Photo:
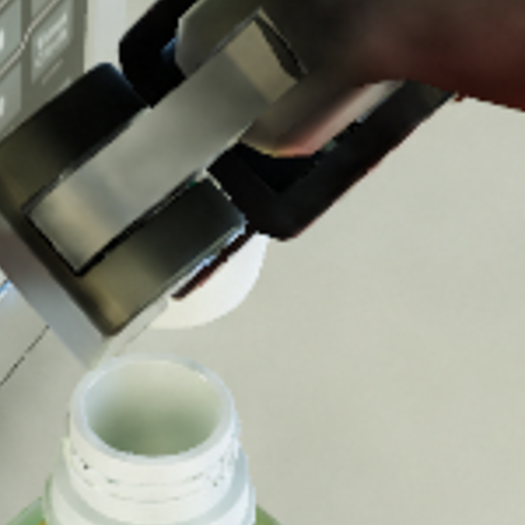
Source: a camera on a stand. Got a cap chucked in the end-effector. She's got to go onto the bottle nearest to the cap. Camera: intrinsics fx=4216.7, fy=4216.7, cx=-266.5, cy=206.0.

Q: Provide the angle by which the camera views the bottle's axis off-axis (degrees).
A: 46
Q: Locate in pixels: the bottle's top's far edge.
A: (153, 350)
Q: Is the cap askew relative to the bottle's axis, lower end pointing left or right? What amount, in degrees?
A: 8° left
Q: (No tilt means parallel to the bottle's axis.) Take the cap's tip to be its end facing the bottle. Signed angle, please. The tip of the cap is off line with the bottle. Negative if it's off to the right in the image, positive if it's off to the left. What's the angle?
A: 8°
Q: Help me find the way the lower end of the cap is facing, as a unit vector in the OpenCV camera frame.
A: [-0.09, 0.59, 0.80]
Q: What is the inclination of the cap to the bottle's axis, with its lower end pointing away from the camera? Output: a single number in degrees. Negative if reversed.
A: +11
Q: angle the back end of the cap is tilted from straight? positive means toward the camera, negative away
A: +11°
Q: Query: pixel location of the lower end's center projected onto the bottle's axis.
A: (156, 246)
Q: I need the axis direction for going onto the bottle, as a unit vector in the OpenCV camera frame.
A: [0.04, 0.75, 0.66]
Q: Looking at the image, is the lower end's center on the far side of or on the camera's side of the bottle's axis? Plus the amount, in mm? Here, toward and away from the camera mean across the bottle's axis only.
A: 0.3 mm to the camera's side
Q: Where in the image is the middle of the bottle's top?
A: (151, 407)
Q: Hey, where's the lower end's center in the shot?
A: (157, 248)
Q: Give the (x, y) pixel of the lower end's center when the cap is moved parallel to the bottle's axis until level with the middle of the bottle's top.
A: (152, 408)
